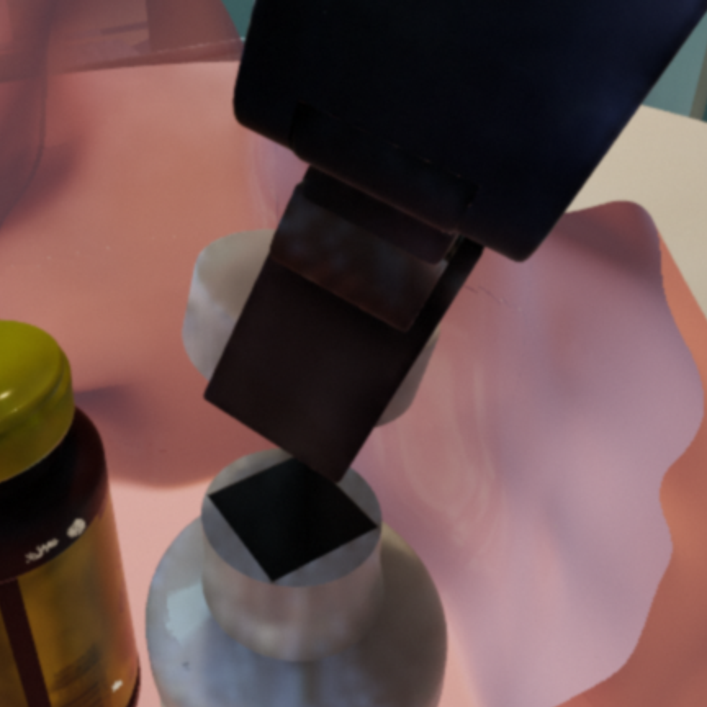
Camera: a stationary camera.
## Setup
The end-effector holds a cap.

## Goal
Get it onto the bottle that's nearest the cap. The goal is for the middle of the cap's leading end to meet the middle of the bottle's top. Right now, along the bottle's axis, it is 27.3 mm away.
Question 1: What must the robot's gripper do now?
Tilt the cap's upper end 14° to the left, pivoting on its bottom. Move the cap 8.8 mm nearer to the camera. Then push it straight on.
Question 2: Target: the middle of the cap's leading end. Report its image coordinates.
(298, 349)
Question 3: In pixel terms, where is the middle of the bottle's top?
(289, 510)
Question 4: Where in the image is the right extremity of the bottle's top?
(382, 513)
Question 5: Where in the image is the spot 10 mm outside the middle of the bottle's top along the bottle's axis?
(289, 466)
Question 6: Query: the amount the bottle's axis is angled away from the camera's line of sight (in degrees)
43
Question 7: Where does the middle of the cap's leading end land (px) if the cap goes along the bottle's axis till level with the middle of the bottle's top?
(299, 473)
